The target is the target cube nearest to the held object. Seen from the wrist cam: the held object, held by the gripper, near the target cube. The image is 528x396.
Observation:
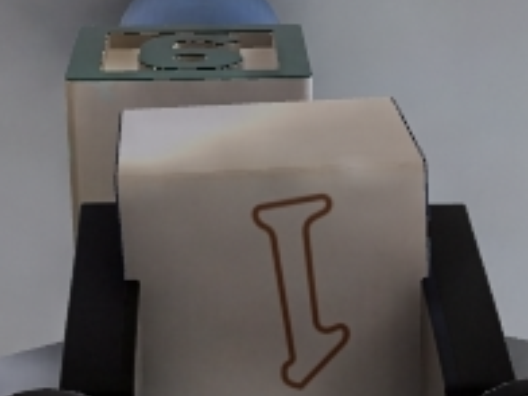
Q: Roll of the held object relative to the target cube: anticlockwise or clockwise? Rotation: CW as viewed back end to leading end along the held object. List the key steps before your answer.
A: Across its leading end, its midline runs from (131, 237) to (396, 221)
Matched to the target cube, that would run from (130, 232) to (396, 226)
So it's rolled about 2° anticlockwise
So: anticlockwise
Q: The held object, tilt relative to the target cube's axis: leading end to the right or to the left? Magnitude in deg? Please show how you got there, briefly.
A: Leading end at (265, 229)
30 mm back along its center line: (274, 316)
If it were straight, that would be at (272, 320)
The difference has a component of 2.5 px to the right
At about 10.12 px/mm, that's 2.5 / 10.12 = 0.2 mm
Its back end leans asin(0.2 / 30) = 0° that way
So: 0°
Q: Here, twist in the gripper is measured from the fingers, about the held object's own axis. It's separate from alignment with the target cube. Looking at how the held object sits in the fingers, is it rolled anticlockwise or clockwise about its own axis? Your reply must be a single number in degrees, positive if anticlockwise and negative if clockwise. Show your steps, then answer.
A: Across its leading end, its midline runs from (131, 237) to (396, 221)
Square in the fingers, that would run from (130, 231) to (396, 227)
So it's rolled about 3° anticlockwise
So: 3
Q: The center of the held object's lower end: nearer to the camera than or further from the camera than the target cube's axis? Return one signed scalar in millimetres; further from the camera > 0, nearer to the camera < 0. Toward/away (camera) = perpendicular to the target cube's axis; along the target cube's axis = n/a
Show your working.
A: Leading end at (265, 229), target cube at (192, 198)
Gap along the axis ≈ 16.1 mm
Pushed straight on, it lands at (262, 189)
Its miss has a component of 7.5 px nearer to the camera
Scale that way ≈ 7.82 px/mm
Offset = 7.5 / 7.82 = 1.0 mm
So: -1.0
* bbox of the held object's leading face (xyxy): [120, 94, 400, 360]
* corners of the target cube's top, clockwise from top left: (62, 77), (312, 75), (315, 311), (76, 317)
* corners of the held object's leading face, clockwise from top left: (120, 107), (392, 94), (400, 343), (141, 360)
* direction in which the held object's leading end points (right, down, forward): [-0.13, -0.32, 0.94]
